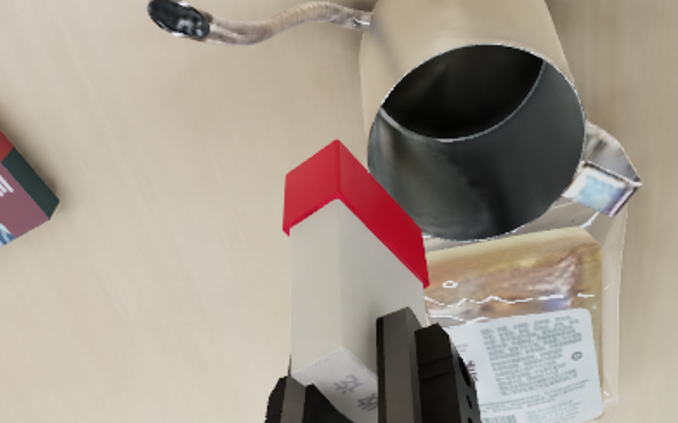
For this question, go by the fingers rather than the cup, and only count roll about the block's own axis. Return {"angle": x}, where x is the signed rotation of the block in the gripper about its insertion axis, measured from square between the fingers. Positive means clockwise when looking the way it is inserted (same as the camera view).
{"angle": -10.6}
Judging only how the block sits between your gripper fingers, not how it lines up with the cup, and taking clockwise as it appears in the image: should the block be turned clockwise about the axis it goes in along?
Yes
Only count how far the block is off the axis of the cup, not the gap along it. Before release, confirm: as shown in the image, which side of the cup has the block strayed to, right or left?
Left
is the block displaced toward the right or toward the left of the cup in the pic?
toward the left
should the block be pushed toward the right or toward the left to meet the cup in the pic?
toward the right
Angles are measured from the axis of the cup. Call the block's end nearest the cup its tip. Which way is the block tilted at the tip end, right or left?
Left
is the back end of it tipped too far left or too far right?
right
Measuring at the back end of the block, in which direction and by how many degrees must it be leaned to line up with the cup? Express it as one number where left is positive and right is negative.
+2.7°
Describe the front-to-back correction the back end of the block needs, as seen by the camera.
Leaning toward the camera
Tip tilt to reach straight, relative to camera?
7.8° away from the camera.
